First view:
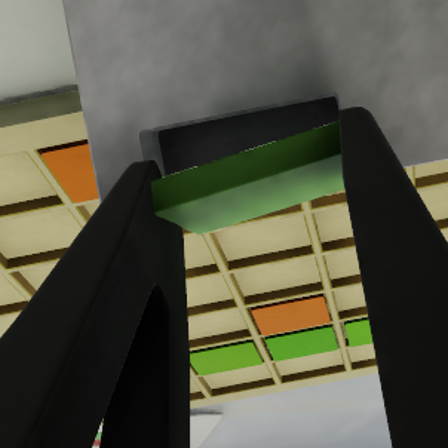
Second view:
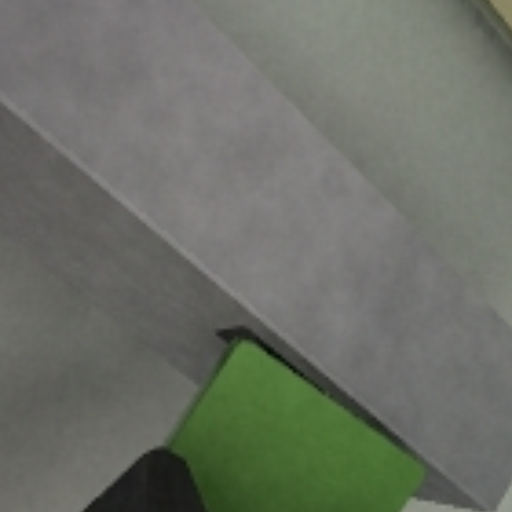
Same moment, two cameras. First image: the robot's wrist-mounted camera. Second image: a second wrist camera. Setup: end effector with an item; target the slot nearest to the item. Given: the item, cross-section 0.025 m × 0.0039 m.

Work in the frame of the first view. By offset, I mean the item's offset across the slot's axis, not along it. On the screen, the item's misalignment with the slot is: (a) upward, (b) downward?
(b) downward
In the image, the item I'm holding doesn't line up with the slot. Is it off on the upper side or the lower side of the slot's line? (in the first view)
lower
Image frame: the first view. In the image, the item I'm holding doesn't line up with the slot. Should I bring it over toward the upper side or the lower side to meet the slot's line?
upper
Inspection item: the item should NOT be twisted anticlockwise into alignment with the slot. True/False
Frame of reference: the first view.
True
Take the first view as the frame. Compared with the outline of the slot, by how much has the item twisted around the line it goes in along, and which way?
Anticlockwise, 7°.
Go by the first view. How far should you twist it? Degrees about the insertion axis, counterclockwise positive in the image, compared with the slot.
-7
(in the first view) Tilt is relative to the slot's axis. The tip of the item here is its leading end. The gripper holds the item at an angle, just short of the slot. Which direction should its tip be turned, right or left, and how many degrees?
Left, 5 degrees
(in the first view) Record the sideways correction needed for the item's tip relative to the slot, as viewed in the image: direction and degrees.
Left, 5°
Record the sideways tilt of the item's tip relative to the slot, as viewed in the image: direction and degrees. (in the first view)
Right, 5°
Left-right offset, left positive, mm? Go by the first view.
-5.2 mm
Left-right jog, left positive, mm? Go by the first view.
5.2 mm
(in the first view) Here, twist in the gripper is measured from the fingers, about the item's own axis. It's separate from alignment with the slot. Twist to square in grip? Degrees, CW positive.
+9°
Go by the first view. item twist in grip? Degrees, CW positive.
-9°
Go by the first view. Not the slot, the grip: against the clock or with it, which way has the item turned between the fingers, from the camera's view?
against
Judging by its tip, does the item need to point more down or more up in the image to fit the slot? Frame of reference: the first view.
up
